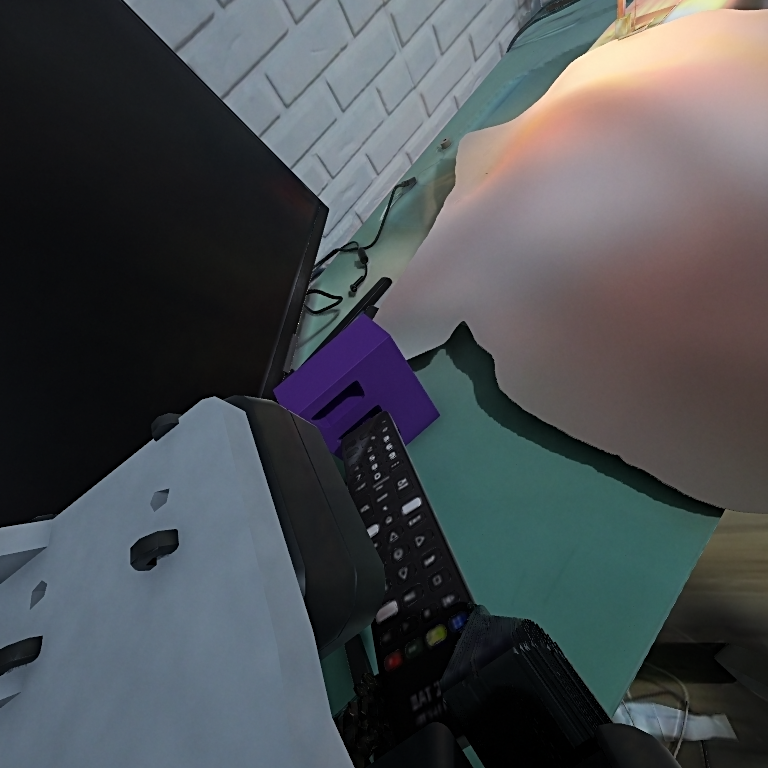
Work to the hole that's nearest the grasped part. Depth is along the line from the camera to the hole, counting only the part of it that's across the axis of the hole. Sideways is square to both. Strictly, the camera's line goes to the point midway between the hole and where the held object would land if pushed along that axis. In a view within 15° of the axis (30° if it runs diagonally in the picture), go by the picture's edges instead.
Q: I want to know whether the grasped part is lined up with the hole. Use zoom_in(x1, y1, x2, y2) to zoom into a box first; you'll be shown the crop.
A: zoom_in(260, 300, 580, 620)
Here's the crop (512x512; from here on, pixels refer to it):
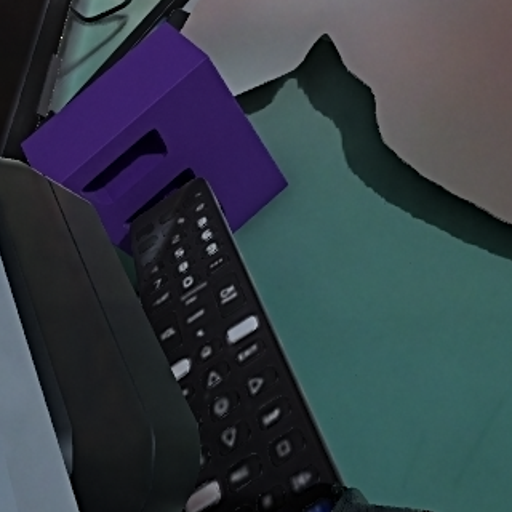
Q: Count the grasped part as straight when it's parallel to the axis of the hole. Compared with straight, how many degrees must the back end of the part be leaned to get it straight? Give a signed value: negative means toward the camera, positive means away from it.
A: +15.2°
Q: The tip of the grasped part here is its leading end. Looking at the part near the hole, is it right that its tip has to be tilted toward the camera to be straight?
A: Yes
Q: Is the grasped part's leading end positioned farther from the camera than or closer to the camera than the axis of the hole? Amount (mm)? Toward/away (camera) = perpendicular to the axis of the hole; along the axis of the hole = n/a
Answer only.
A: closer, 11 mm
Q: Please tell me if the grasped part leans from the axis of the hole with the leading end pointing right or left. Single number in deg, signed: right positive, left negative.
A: 11.4
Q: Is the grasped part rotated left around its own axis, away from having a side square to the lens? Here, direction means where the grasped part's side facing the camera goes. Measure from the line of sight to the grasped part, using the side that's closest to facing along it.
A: yes
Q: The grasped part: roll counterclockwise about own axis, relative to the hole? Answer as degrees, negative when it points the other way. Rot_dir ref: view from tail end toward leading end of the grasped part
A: -0.1
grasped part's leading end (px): (173, 209)
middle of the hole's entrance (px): (164, 204)
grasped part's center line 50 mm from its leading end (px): (195, 279)
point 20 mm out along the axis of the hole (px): (182, 228)
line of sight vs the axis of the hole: 49.7°
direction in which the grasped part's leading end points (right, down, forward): [-0.22, -0.45, 0.86]
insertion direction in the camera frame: [-0.50, -0.52, 0.69]
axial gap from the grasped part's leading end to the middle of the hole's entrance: 15 mm
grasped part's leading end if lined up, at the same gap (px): (177, 222)
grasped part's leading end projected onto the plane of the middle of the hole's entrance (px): (160, 190)
